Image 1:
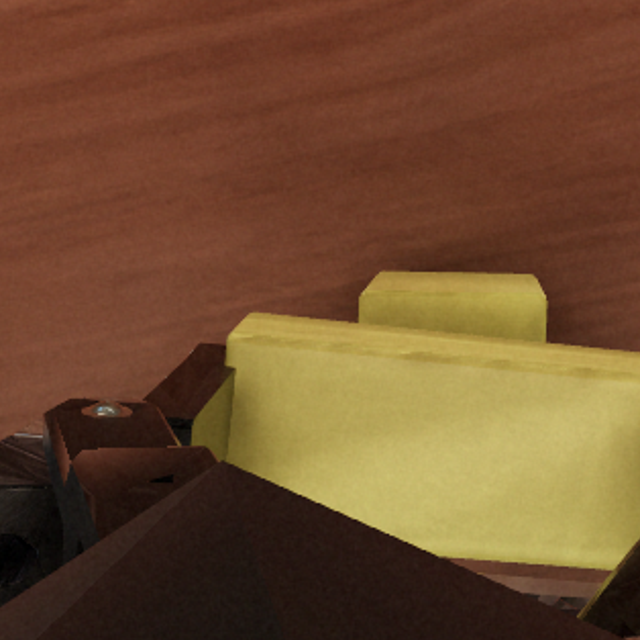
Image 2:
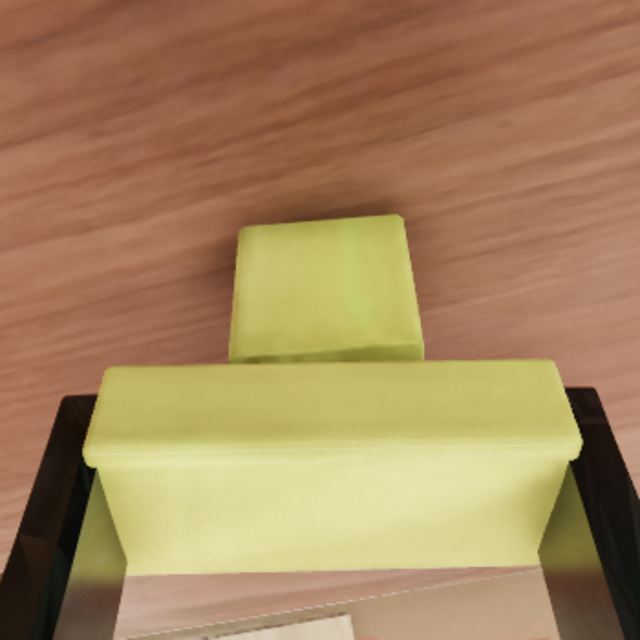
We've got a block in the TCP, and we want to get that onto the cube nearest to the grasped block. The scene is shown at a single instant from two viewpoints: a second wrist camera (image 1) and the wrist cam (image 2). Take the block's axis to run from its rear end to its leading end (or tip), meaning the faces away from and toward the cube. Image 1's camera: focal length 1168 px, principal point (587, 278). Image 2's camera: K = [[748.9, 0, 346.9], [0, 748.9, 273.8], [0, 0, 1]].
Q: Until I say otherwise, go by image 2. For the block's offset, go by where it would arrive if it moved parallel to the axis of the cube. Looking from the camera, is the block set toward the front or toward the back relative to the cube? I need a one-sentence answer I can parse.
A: It is set toward the front.
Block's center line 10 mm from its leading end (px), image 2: (333, 485)
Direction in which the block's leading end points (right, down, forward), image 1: [-0.10, -0.17, 0.98]
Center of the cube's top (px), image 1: (449, 384)
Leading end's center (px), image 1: (447, 426)
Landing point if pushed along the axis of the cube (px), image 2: (330, 391)
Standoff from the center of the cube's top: 6.6 mm
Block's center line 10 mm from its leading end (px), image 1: (445, 448)
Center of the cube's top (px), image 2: (332, 410)
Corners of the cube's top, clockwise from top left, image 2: (221, 358), (425, 341), (426, 455), (254, 468)
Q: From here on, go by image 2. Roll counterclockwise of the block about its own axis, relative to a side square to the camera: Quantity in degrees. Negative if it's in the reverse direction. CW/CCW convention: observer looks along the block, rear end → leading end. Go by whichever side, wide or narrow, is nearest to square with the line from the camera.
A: -1
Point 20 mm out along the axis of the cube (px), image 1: (447, 413)
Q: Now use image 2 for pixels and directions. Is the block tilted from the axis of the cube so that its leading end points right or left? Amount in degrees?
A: 0°
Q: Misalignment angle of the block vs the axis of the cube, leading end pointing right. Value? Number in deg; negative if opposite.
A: 0
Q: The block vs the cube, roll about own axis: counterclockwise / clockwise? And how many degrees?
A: 5° clockwise
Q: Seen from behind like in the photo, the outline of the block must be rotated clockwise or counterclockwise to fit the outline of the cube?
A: counterclockwise
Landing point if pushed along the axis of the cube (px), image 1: (447, 416)
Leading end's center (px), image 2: (331, 427)
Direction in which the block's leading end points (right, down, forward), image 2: [-0.03, -0.64, 0.77]
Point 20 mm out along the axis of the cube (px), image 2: (336, 529)
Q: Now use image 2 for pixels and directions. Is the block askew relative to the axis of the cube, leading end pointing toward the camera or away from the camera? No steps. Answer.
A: Away
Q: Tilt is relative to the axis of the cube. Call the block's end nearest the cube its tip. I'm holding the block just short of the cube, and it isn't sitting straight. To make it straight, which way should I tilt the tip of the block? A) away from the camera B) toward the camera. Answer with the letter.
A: B
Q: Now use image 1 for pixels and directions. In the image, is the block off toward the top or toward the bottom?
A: Bottom
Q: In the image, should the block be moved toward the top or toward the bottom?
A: Top
